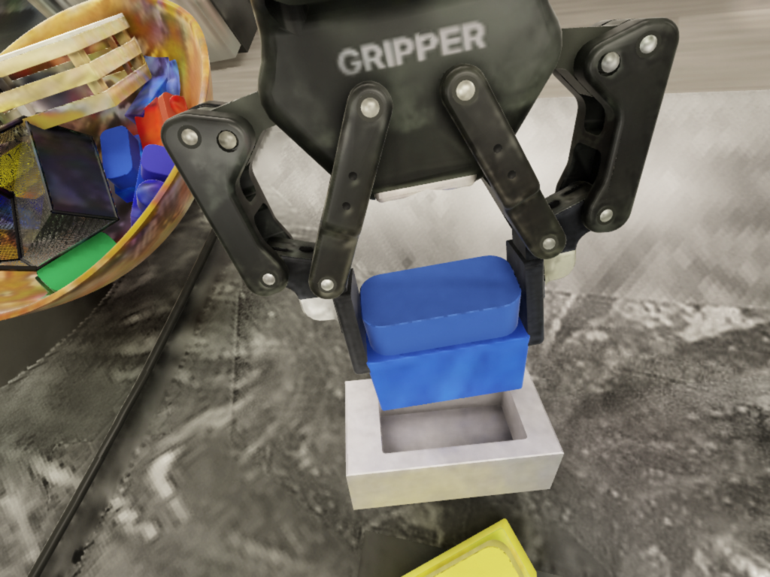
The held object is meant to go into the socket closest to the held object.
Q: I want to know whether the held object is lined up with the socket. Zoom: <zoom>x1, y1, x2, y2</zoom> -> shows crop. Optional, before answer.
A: <zoom>260, 200, 570, 510</zoom>
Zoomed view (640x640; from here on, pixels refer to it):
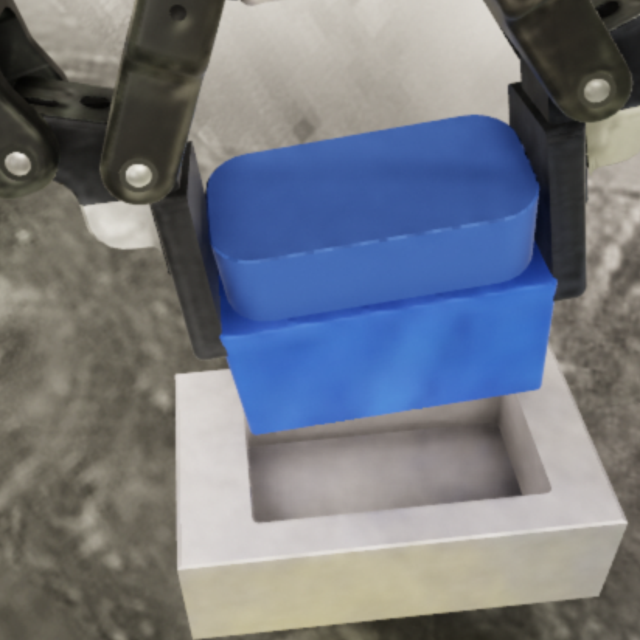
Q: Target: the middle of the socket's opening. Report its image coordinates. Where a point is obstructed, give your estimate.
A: (388, 441)
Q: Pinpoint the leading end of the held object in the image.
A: (382, 351)
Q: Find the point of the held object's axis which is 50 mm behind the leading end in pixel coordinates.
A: (367, 205)
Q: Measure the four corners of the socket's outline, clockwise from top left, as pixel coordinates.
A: (242, 395), (507, 369), (553, 492), (252, 523)
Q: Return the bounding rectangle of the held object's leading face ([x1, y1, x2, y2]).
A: [239, 273, 543, 436]
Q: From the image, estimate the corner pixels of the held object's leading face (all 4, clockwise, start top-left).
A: (239, 317), (501, 273), (543, 389), (250, 436)
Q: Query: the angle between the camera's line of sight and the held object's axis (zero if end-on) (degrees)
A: 32 deg
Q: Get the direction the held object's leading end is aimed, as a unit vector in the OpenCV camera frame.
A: [0.15, 0.68, 0.72]
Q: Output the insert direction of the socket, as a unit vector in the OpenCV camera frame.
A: [0.05, 0.77, 0.63]
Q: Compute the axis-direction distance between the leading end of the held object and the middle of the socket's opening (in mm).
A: 18.7 mm
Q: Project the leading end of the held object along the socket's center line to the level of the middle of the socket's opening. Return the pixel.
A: (379, 402)
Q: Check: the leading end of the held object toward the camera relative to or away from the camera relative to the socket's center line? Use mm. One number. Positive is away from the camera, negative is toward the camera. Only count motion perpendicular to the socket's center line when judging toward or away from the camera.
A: +10.7
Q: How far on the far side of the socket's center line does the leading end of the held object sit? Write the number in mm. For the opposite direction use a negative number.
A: +10.7
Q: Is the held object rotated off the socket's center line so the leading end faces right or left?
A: Right
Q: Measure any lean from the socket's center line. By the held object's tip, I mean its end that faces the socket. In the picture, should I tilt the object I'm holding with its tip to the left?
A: Yes
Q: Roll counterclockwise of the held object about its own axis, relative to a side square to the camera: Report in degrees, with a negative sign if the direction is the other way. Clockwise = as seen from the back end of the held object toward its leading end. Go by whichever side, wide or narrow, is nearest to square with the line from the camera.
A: +6
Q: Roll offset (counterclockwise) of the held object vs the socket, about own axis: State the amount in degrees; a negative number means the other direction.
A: 0
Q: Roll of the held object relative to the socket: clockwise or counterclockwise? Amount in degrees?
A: 0 deg
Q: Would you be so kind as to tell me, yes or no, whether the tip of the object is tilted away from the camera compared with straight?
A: Yes
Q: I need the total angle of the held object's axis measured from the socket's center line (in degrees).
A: 9 deg
